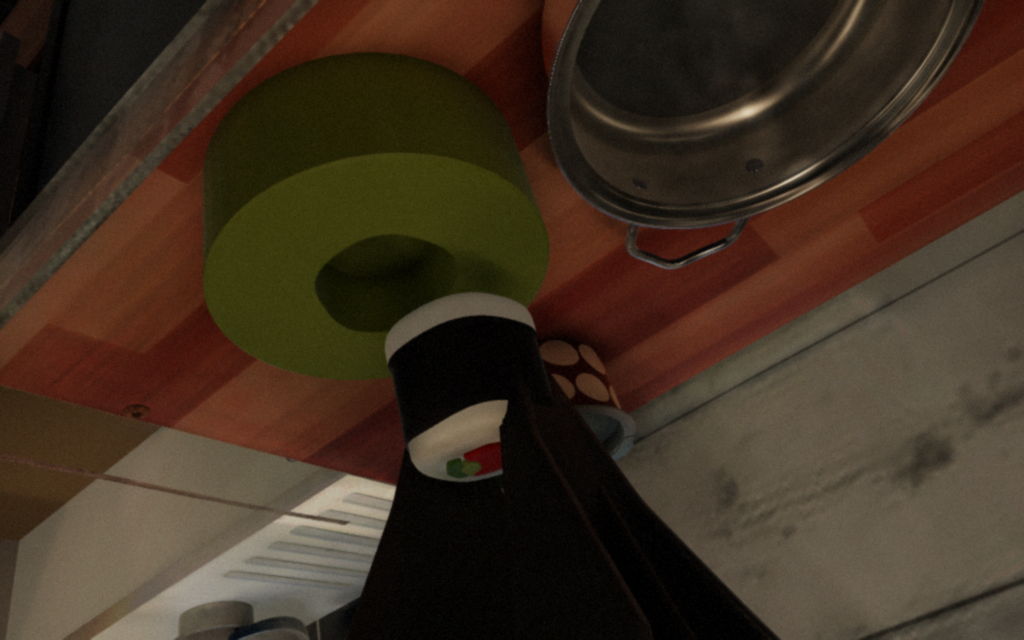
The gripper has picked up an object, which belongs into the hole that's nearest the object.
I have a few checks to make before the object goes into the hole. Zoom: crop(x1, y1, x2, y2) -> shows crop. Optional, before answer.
crop(150, 80, 610, 540)
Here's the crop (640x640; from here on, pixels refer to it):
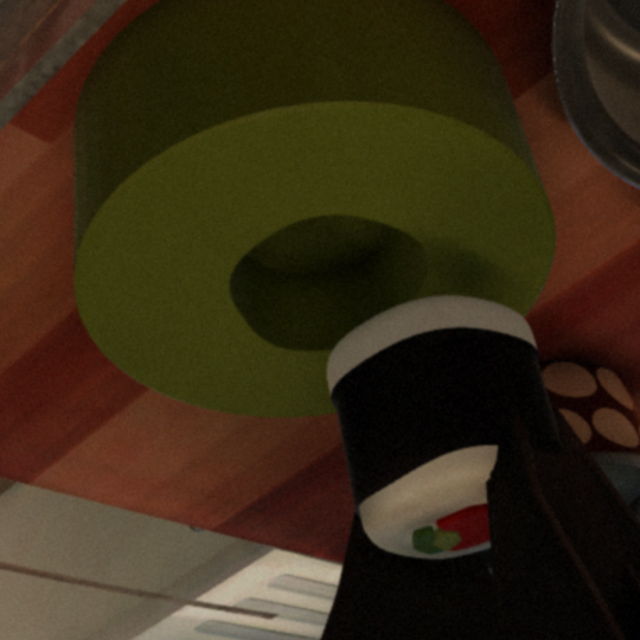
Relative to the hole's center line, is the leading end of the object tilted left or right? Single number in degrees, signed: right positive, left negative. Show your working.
Leading end at (423, 350)
30 mm back along its center line: (464, 520)
If it were straight, that would be at (462, 513)
The difference has a component of 1.0 px right
At about 6.77 px/mm, that's 1.0 / 6.77 = 0.1 mm
Its back end leans asin(0.1 / 30) = 0° that way
Answer: 0
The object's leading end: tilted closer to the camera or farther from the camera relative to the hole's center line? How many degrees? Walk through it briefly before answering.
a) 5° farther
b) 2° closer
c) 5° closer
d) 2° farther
If it were straight, the object would be seen about 55° from end-on
It's seen about 60° from end-on
Its back end leans 60 - 55 = 5° farther from the camera, so its leading end points closer to the camera
Answer: c
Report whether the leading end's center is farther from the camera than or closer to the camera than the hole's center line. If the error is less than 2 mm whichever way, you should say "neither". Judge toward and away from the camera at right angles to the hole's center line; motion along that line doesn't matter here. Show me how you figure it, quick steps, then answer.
Leading end at (423, 350), hole at (328, 287)
Gap along the axis ≈ 20.0 mm
Pushed straight in, it lands at (401, 258)
Its miss has a component of 14.1 px closer to the camera
Scale that way ≈ 3.68 px/mm
Offset = 14.1 / 3.68 = 3.8 mm
Answer: Closer
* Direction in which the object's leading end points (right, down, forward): [-0.24, -0.84, 0.49]
